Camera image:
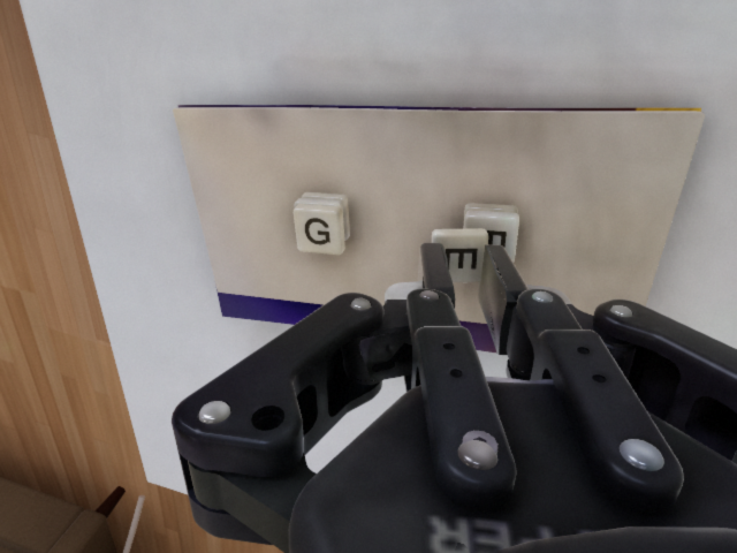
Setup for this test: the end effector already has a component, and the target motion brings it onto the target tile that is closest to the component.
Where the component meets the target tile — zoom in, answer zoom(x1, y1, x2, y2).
zoom(360, 130, 540, 310)
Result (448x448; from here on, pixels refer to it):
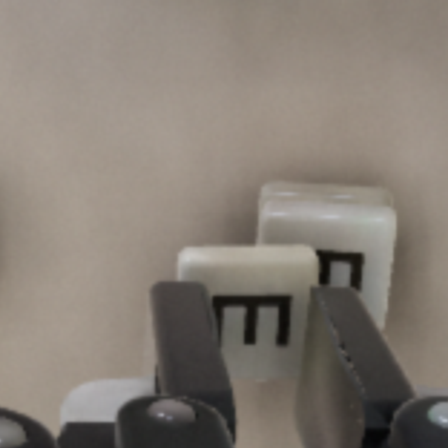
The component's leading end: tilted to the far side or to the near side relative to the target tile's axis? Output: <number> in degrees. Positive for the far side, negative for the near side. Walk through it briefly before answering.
Leading end at (242, 307)
10 mm back along its center line: (252, 336)
If it were straight, that would be at (234, 341)
The difference has a component of 6.2 px to the near side
At about 6.34 px/mm, that's 6.2 / 6.34 = 1.0 mm
Its back end leans asin(1.0 / 10) = 6° that way, so its leading end points to the far side
=> 6
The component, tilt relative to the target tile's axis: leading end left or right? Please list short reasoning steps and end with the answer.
Leading end at (242, 307)
10 mm back along its center line: (252, 336)
If it were straight, that would be at (234, 341)
The difference has a component of 16.4 px right
At about 7.39 px/mm, that's 16.4 / 7.39 = 2.2 mm
Its back end leans asin(2.2 / 10) = 13° that way, so its leading end points left
=> Left
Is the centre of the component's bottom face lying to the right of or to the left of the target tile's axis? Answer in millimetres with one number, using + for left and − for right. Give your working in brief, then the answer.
Leading end at (242, 307), target tile at (322, 274)
Gap along the axis ≈ 9.9 mm
Pushed straight on, it lands at (250, 277)
Its miss has a component of 70.9 px left
Scale that way ≈ 6.8 px/mm
Offset = 70.9 / 6.8 = 10.4 mm
=> 10.4
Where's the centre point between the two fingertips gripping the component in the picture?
(243, 350)
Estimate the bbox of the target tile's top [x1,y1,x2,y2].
[253, 210, 398, 337]
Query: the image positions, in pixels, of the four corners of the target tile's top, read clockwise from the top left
(260, 210), (398, 218), (383, 337), (253, 326)
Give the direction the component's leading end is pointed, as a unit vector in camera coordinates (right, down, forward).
[0.04, -0.44, 0.90]
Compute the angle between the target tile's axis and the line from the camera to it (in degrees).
26 degrees
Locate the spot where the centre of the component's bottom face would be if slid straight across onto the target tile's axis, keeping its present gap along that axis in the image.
(318, 305)
